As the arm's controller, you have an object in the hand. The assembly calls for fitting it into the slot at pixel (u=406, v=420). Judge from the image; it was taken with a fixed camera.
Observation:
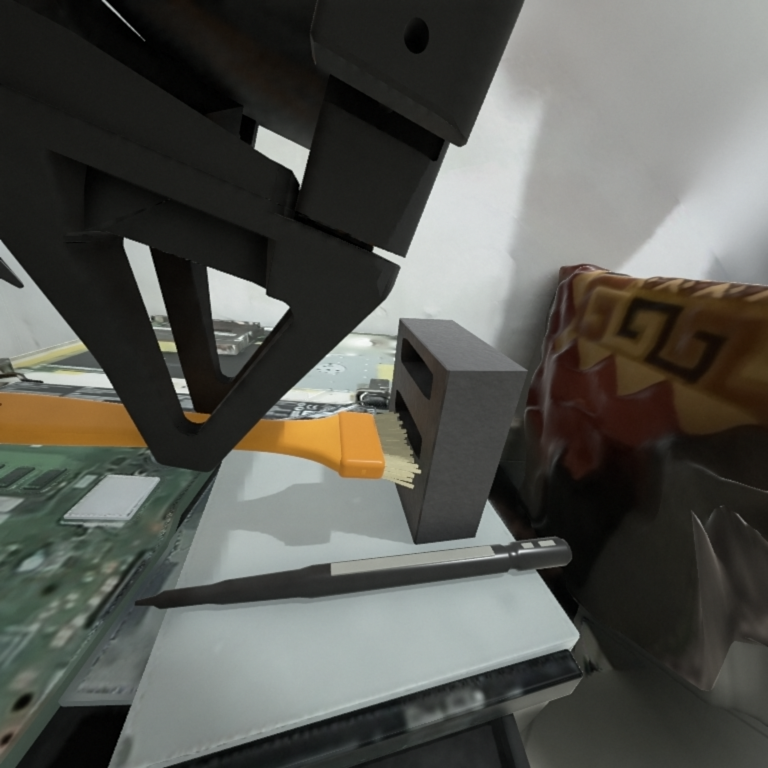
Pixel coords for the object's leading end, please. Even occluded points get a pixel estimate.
(406, 445)

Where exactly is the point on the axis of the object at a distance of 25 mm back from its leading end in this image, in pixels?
(340, 440)

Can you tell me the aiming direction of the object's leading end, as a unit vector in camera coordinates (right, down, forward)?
[0.96, 0.12, 0.24]

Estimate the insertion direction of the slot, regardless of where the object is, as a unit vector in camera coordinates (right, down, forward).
[0.98, -0.01, 0.22]

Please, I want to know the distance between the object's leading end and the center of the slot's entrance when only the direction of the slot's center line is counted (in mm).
3.5

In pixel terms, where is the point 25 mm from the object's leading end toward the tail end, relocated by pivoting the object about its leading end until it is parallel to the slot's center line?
(339, 448)

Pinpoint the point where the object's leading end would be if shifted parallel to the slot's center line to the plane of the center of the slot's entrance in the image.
(415, 445)

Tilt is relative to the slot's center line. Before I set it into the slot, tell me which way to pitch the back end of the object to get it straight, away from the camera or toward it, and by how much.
Away from the camera by 3°

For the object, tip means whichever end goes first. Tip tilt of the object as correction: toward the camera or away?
As correction, the tip should be tilted 3° toward the camera.

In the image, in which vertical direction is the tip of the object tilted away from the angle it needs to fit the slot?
Down

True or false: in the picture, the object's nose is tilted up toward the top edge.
False

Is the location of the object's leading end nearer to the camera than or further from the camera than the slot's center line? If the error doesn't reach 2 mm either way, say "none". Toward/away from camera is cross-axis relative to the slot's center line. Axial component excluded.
nearer

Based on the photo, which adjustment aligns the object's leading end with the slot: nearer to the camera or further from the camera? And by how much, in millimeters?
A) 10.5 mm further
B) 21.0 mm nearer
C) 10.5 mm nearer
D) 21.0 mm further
A

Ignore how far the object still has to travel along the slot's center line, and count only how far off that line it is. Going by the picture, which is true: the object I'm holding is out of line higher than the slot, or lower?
lower

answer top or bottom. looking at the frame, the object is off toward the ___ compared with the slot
bottom
